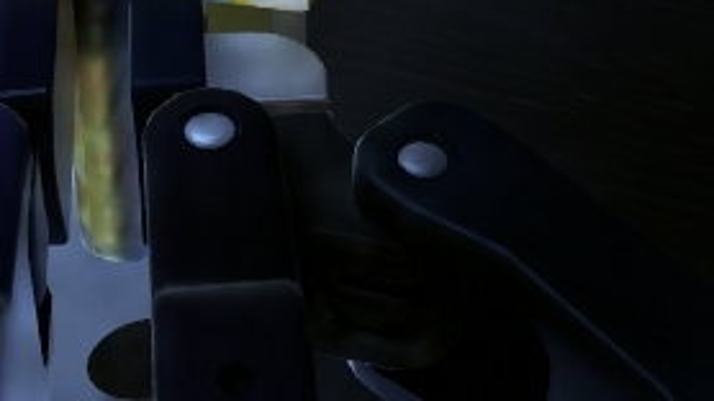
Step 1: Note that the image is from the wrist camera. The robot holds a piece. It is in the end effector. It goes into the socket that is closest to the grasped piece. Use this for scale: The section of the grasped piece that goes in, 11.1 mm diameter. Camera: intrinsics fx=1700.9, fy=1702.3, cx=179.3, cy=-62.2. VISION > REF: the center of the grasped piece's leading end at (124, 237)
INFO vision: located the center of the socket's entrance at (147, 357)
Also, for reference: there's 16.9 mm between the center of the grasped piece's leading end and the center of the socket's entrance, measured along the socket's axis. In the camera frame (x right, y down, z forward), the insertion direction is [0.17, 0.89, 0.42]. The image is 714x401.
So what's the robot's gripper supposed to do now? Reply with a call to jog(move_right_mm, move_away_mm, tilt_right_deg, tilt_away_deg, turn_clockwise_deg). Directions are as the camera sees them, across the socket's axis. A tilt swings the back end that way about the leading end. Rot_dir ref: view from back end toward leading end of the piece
jog(-0.5, -2.7, -6, 7, 0)

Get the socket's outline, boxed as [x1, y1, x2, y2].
[86, 317, 208, 399]

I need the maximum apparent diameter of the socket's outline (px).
124 px

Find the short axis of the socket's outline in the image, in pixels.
78 px

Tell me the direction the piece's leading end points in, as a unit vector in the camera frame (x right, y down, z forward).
[0.04, 0.86, 0.52]

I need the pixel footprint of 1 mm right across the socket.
7.8

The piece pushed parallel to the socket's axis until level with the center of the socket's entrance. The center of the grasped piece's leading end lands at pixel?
(148, 343)
